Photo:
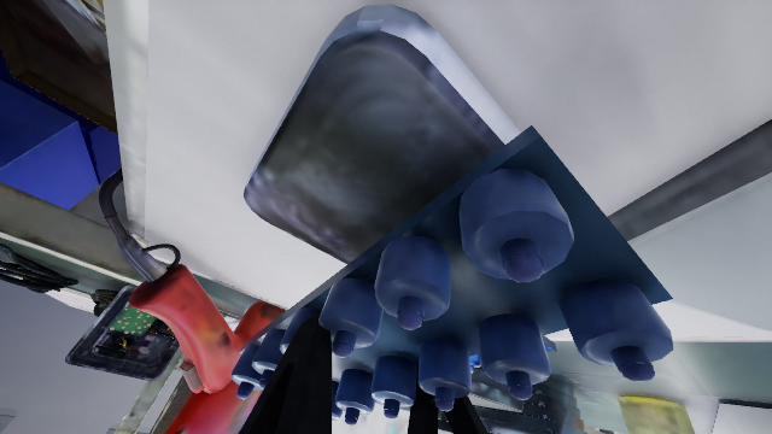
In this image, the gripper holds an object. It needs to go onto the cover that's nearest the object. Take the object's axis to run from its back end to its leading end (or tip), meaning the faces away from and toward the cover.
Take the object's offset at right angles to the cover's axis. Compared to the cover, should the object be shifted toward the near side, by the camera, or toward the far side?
Toward the near side, 18.0 mm.

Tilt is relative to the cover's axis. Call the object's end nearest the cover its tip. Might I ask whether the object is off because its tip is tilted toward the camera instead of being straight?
No

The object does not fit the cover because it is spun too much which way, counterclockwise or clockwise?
counterclockwise

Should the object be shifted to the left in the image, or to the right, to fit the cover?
It should be shifted to the left.

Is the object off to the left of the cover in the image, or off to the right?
It's off to the right.

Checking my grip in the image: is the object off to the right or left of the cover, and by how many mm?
Right, 5.4 mm
